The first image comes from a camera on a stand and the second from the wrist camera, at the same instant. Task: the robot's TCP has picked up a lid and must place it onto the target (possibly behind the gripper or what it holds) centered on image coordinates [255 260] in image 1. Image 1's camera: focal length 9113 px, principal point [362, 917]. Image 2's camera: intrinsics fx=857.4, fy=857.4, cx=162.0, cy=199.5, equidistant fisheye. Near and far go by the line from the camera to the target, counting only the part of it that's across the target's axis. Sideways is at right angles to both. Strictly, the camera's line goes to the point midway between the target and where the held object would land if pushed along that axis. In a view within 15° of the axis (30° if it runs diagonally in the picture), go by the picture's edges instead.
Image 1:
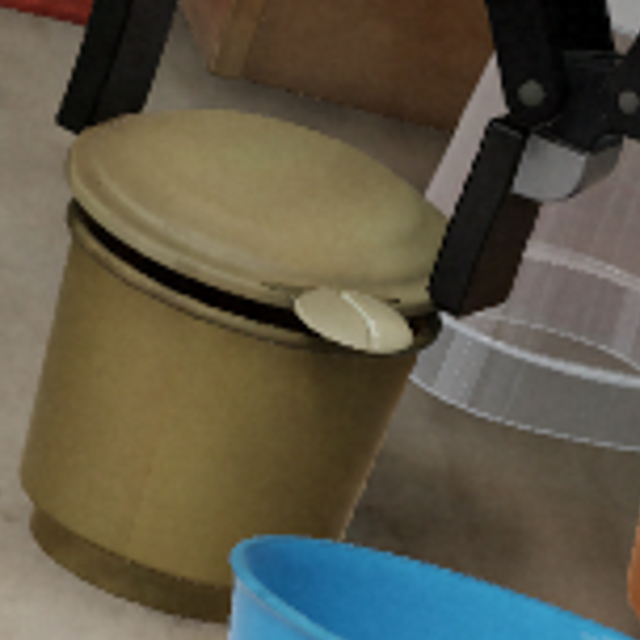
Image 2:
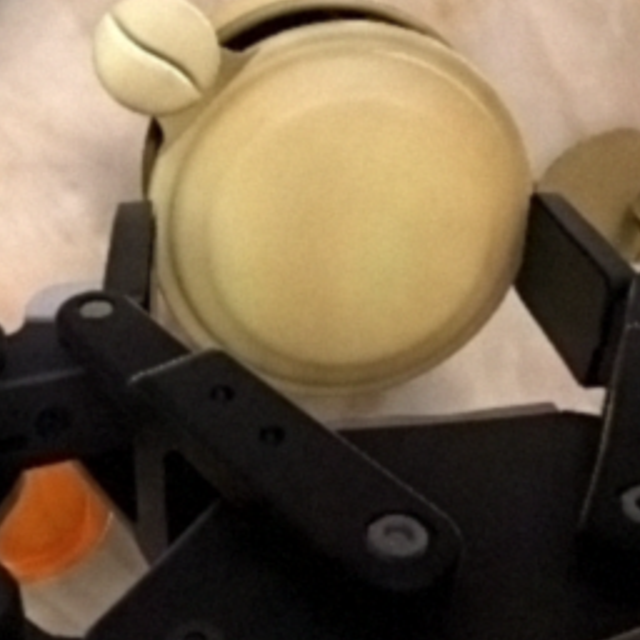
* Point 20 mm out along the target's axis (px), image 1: [288, 158]
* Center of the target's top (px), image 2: [327, 180]
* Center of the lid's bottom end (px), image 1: [266, 220]
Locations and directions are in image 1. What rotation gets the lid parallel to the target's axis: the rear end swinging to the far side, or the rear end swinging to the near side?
Far side
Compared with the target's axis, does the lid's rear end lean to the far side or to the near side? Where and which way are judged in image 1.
Near side
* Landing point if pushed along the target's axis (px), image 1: [257, 249]
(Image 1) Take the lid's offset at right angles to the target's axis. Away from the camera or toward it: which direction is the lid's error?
Away from the camera.
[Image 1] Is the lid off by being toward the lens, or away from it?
Away from the lens, 7 mm.
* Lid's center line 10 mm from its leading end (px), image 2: [355, 239]
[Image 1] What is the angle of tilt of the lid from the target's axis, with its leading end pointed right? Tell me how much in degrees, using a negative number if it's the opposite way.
1
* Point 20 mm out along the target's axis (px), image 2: [348, 224]
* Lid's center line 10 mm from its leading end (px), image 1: [282, 170]
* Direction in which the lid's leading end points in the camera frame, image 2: [0.01, -0.31, 0.95]
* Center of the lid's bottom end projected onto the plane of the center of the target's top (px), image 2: [339, 208]
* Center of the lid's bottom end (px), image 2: [345, 220]
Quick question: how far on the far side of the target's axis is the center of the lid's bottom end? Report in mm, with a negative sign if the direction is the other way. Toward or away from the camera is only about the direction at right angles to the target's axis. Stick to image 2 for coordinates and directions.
7
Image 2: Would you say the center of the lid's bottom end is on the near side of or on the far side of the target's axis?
Far side
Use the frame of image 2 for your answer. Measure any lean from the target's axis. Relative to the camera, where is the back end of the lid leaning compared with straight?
Toward the camera
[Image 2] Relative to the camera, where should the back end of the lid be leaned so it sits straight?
Away from the camera
